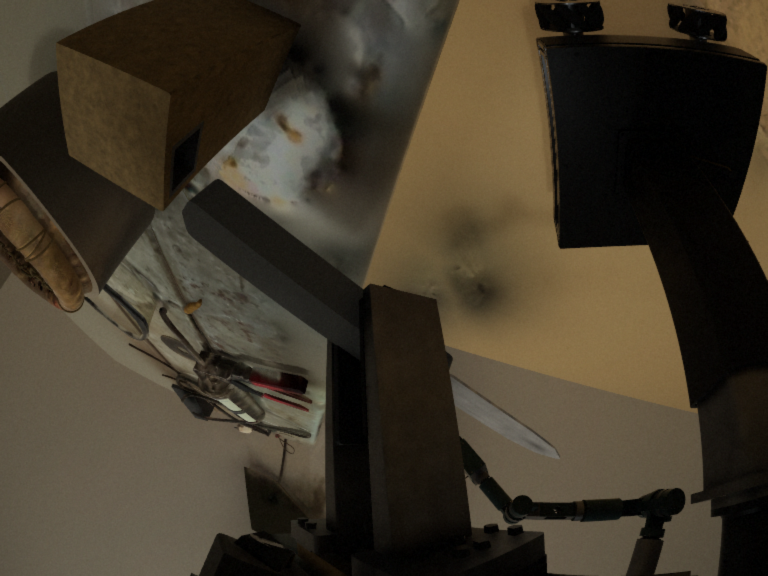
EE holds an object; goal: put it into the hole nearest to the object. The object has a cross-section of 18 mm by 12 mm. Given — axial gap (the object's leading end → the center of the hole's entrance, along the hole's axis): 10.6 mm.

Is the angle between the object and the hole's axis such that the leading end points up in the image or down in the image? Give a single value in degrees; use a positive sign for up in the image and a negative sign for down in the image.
+7.9
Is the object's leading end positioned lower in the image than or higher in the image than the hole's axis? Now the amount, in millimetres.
lower, 10 mm
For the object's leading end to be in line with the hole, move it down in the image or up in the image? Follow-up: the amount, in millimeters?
up, 10 mm
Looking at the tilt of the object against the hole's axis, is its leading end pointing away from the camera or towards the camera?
away
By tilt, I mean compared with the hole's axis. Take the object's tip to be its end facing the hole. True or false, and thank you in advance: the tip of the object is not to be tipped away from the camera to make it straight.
True
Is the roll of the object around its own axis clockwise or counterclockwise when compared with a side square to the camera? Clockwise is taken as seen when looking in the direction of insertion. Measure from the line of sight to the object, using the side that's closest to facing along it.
clockwise
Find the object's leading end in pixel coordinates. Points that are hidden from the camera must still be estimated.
[195, 200]
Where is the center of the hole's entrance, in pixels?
[185, 160]
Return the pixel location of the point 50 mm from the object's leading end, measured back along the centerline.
[319, 296]
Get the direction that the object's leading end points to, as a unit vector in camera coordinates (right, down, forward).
[-0.78, -0.59, -0.20]
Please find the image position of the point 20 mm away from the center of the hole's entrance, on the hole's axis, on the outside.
[235, 187]
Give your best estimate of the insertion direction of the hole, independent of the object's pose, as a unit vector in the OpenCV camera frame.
[-0.83, -0.46, -0.30]
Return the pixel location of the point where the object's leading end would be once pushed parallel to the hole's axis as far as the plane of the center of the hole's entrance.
[169, 186]
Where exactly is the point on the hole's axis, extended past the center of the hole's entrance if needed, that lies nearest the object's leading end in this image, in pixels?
[210, 174]
